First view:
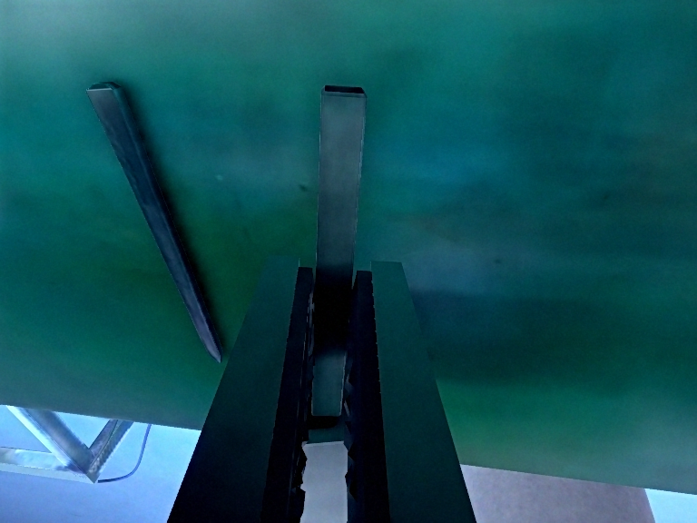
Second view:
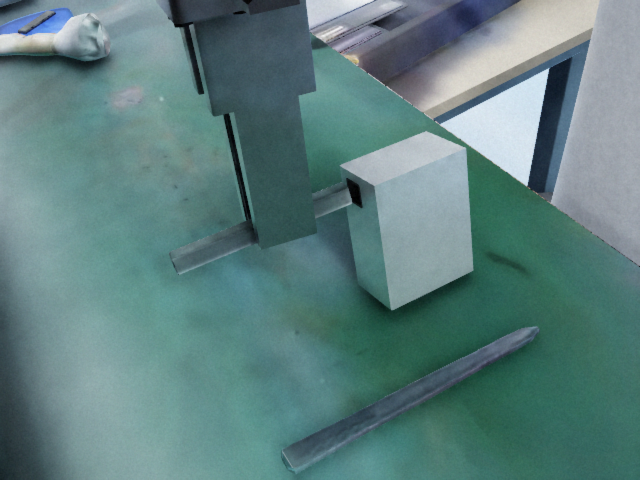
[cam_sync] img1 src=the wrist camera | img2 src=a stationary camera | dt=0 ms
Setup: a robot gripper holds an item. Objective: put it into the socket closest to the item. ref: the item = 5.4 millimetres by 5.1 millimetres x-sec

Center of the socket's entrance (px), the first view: x=316, y=409
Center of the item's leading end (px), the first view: x=326, y=404
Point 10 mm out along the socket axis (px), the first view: x=307, y=373
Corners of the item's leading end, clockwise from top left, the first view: x=312, y=392, x=340, y=392, x=341, y=417, x=311, y=417
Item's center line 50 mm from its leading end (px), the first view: x=342, y=106
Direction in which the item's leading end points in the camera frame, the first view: [-0.06, 0.86, 0.50]
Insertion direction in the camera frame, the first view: [0.11, 0.80, 0.59]
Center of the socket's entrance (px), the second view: x=354, y=193
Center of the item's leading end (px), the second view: x=347, y=192
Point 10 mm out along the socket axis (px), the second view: x=323, y=205
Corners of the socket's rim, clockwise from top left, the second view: x=347, y=180, x=358, y=186, x=361, y=206, x=350, y=199
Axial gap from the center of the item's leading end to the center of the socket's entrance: 1 mm
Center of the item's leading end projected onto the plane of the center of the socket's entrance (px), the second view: x=350, y=191
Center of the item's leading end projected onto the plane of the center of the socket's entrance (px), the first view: x=327, y=408
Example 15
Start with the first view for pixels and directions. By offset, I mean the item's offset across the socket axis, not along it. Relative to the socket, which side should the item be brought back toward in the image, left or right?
Left
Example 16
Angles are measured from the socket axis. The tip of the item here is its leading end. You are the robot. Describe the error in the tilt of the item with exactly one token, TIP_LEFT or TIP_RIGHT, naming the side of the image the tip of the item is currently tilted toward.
TIP_LEFT
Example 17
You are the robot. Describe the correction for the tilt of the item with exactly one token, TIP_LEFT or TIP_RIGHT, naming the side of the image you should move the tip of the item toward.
TIP_RIGHT
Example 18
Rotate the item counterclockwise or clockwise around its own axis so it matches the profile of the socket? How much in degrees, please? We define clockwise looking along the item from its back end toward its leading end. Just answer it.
Clockwise, 2 degrees
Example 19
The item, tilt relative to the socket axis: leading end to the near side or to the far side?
Near side
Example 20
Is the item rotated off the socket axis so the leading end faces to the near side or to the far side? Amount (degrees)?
Near side, 3 degrees
